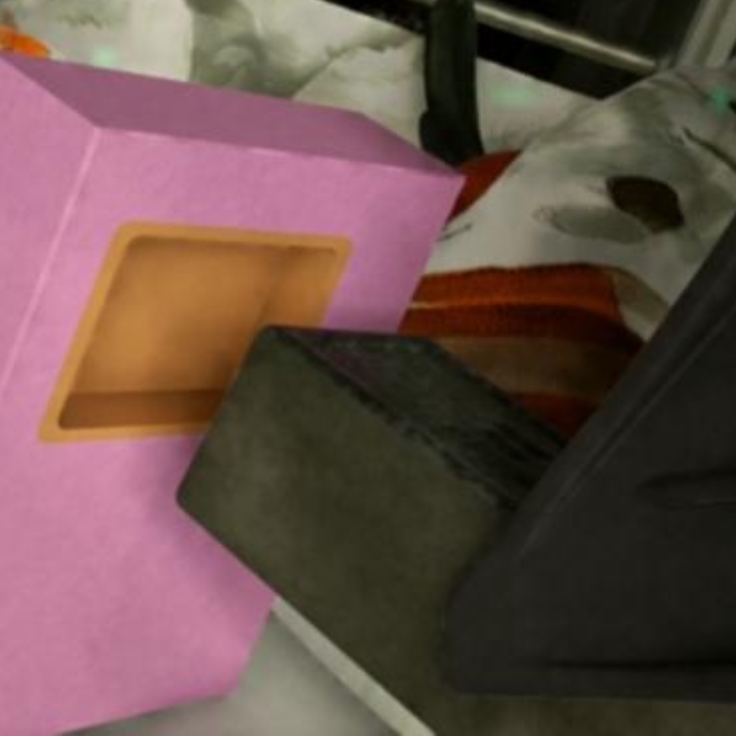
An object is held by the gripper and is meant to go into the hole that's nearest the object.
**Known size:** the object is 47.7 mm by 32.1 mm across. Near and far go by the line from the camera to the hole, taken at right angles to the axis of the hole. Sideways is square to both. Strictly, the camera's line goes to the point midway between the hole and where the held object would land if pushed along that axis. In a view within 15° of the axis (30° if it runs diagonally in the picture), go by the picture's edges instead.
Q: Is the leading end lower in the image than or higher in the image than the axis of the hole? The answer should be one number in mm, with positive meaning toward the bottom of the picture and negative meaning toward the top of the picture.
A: 0
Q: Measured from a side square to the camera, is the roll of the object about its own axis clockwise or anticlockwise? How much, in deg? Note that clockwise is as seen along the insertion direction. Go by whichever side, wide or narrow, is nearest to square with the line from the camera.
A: anticlockwise, 20°
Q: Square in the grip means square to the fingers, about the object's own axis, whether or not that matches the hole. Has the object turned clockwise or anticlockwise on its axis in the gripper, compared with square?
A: anticlockwise
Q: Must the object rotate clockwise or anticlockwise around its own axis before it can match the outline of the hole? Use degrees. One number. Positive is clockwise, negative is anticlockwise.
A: -5
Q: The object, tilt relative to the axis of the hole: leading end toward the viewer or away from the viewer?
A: toward
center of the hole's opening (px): (204, 335)
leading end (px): (301, 410)
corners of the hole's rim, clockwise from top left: (130, 234), (340, 248), (266, 419), (53, 430)
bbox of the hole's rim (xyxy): [53, 234, 340, 430]
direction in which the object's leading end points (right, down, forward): [-0.68, -0.49, 0.54]
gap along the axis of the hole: 25 mm
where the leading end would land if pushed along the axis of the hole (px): (205, 333)
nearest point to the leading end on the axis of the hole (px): (300, 411)
